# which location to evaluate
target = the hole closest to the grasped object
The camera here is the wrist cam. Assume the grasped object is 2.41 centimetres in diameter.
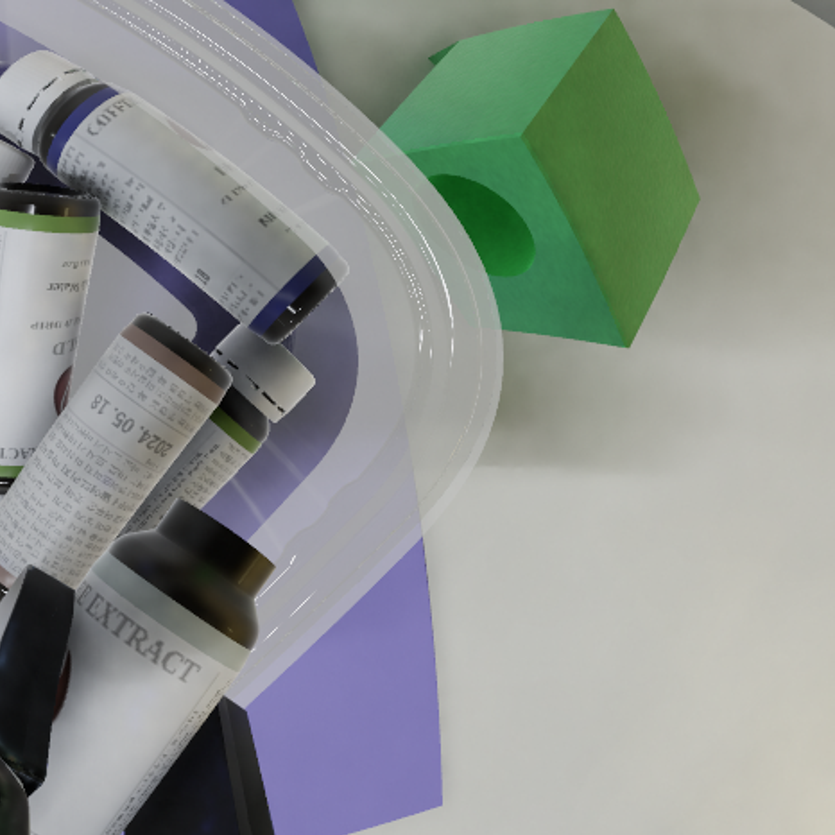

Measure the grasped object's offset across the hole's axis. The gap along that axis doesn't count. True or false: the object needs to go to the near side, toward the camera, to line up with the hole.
False
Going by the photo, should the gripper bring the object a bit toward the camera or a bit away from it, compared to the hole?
A bit away from the camera, 16.6 mm.
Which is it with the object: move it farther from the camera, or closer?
Move it farther from the camera, 16.6 mm.
